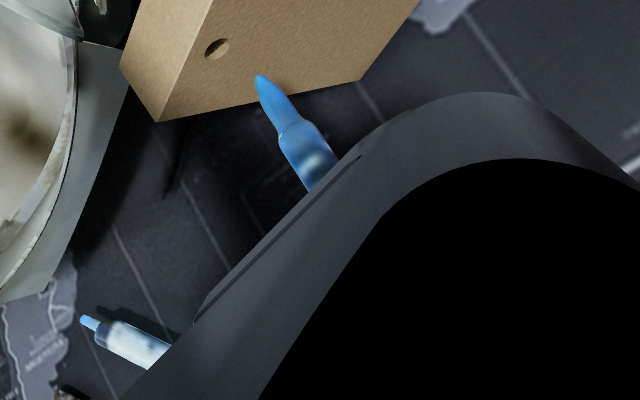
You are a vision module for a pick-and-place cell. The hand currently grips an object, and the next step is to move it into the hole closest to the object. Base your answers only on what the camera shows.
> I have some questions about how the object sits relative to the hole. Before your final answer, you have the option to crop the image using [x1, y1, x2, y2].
[140, 0, 370, 230]
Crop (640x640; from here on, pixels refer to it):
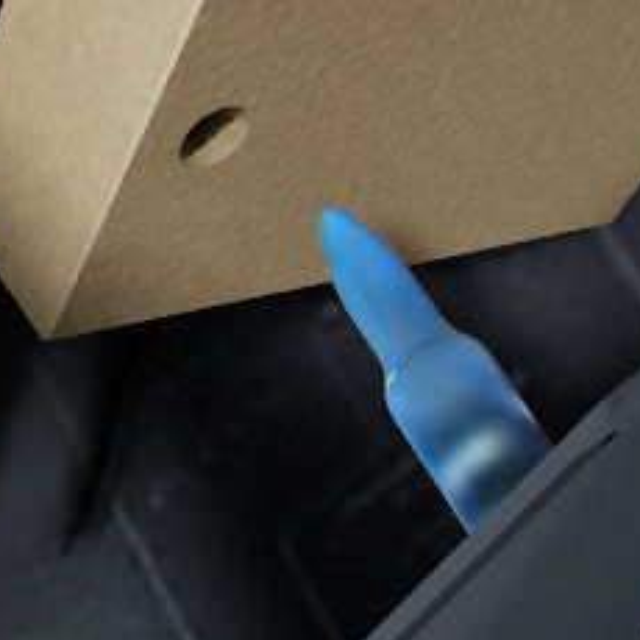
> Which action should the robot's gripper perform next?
Move the object 3.3 mm left and 2.9 mm farther from the camera. Then push it straight in.
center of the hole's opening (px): (215, 137)
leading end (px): (325, 212)
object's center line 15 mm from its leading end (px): (439, 368)
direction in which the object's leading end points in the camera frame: [-0.57, -0.79, 0.23]
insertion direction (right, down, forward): [-0.57, -0.78, 0.24]
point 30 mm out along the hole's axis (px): (433, 435)
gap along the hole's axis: 12.1 mm
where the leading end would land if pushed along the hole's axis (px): (237, 94)
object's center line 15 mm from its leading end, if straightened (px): (440, 366)
